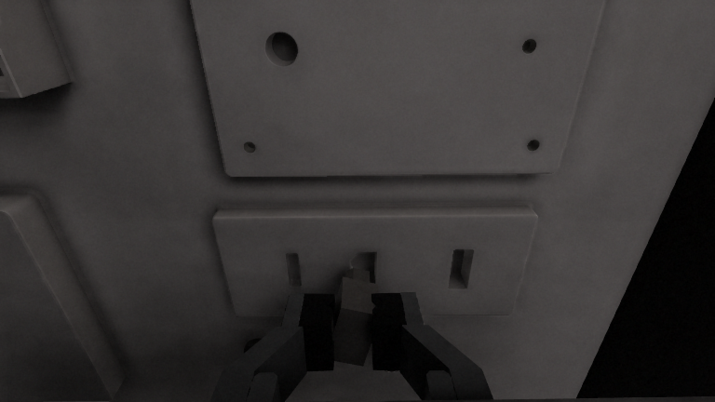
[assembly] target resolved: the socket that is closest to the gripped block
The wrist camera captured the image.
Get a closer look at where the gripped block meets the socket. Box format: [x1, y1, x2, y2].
[290, 220, 460, 390]
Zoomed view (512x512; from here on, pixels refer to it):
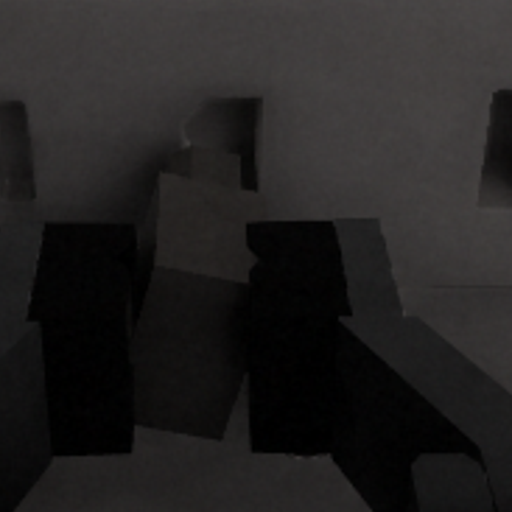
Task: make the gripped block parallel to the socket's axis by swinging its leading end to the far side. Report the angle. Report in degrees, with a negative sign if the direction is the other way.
-6.2
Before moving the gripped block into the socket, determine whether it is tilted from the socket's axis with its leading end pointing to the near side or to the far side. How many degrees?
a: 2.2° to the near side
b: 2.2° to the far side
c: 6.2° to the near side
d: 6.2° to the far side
d
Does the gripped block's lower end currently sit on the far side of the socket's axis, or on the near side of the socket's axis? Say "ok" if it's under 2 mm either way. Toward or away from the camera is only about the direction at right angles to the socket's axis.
ok
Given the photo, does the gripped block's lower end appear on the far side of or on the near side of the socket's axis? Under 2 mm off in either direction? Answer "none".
none
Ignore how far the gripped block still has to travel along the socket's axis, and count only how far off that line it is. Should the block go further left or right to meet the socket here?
right
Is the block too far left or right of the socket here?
left
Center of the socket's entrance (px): (221, 155)
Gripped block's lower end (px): (190, 203)
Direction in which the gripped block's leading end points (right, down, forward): [-0.01, -0.40, 0.92]
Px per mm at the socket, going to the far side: 6.0
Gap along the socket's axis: 7.1 mm
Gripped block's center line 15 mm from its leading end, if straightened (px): (188, 296)
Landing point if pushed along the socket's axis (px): (190, 165)
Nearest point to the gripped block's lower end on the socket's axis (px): (222, 193)
